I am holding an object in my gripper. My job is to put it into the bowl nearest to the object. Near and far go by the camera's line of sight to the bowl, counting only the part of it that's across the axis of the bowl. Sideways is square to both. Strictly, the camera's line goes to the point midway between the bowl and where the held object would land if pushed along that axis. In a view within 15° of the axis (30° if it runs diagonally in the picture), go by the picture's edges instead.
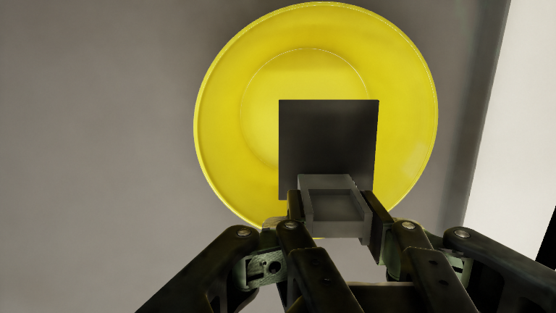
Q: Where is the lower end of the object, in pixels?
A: [325, 149]
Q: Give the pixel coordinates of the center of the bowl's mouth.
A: [317, 137]
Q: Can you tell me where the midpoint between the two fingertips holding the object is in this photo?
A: [328, 205]
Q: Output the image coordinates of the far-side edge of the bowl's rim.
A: [364, 224]
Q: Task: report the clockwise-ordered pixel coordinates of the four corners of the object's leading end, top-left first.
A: [278, 99], [378, 99], [368, 194], [278, 195]
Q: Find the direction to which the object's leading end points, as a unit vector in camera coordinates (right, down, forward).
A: [-0.01, -0.31, 0.95]
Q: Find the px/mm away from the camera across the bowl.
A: 1.3
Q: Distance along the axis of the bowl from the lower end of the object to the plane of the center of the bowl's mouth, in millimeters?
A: 36.6 mm
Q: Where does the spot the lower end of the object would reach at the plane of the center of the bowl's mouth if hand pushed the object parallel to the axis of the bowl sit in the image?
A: [315, 131]
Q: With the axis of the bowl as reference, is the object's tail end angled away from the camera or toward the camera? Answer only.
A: toward
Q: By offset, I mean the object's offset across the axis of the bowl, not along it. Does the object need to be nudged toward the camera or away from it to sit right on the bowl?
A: Away from it
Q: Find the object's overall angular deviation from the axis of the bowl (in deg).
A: 4°
